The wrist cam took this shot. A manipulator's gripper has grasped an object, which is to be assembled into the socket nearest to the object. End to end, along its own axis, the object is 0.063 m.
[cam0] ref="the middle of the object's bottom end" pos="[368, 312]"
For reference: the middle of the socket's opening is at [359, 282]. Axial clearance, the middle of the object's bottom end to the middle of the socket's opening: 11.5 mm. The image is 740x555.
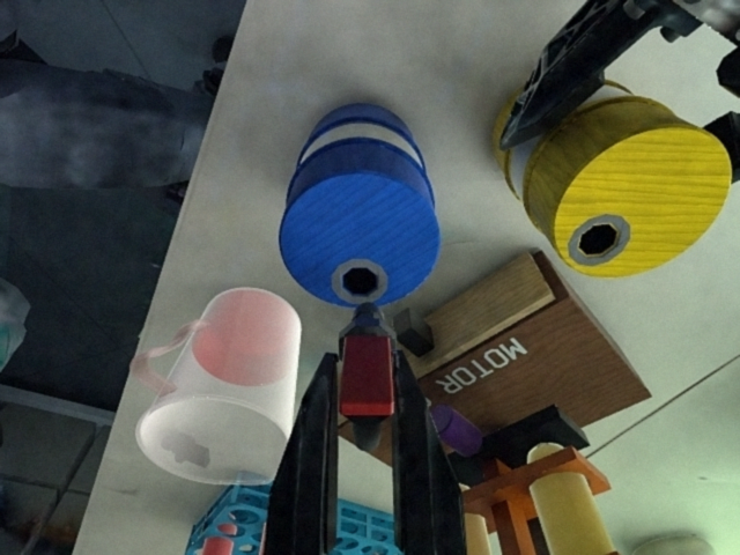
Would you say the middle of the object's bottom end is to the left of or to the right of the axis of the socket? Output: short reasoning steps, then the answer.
Leading end at [368, 312], socket at [359, 282]
Gap along the axis ≈ 11.5 mm
Pushed straight in, it lands at [367, 293]
Its miss has a component of 8.3 px right
Scale that way ≈ 2.52 px/mm
Offset = 8.3 / 2.52 = 3.3 mm
=> Right
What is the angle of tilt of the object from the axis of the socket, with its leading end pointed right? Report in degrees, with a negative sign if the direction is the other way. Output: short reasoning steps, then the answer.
Leading end at [368, 312]
50 mm back along its center line: [366, 407]
If it were straight, that would be at [368, 427]
The difference has a component of 2.4 px left
At about 3.57 px/mm, that's 2.4 / 3.57 = 0.7 mm
Its rear end leans asin(0.7 / 50) = 1° that way, so its leading end points right
=> 1
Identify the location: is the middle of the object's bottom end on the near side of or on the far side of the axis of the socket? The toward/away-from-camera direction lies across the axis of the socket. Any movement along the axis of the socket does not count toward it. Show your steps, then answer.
Leading end at [368, 312], socket at [359, 282]
Gap along the axis ≈ 11.5 mm
Pushed straight in, it lands at [367, 293]
Its miss has a component of 11.1 px to the far side
Scale that way ≈ 1.99 px/mm
Offset = 11.1 / 1.99 = 5.6 mm
=> Far side
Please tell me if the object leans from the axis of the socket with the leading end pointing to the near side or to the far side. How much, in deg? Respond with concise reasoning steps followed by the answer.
If it were straight, the object would be seen about 41° from end-on
It's seen about 31° from end-on
Its rear end leans 41 - 31 = 10° to the near side, so its leading end points to the far side
=> 10° to the far side
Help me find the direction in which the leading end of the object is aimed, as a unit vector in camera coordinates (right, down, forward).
[0.00, -0.45, 0.89]
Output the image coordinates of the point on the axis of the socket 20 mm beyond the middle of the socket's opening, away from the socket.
[359, 316]
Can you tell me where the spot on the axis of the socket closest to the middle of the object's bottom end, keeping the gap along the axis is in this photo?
[359, 301]
